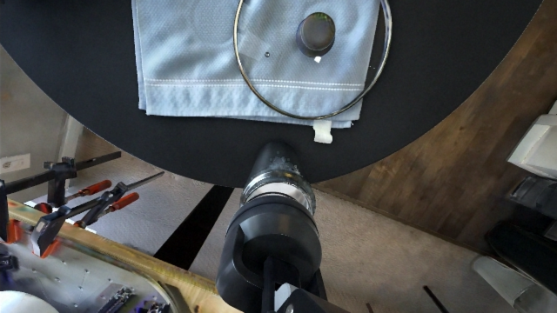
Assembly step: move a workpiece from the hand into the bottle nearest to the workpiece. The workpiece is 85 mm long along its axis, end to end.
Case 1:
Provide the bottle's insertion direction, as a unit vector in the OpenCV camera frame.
[0.00, -0.23, 0.97]
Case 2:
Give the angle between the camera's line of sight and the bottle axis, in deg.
30°
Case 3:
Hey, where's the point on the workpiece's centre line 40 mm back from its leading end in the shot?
(272,252)
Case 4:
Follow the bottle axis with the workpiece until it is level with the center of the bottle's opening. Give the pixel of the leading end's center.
(272,216)
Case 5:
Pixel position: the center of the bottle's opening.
(277,214)
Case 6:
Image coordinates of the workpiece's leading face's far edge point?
(271,253)
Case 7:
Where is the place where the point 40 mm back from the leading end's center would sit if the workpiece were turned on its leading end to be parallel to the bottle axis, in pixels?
(270,252)
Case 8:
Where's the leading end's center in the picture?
(272,223)
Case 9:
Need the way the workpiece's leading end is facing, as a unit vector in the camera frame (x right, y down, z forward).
[-0.04, -0.23, 0.97]
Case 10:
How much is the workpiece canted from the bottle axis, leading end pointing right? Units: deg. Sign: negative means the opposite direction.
-2
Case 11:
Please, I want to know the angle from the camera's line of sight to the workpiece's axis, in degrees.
32°
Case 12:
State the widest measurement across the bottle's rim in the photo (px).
68 px
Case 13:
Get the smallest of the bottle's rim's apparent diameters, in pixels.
60 px
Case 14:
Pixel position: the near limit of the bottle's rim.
(278,182)
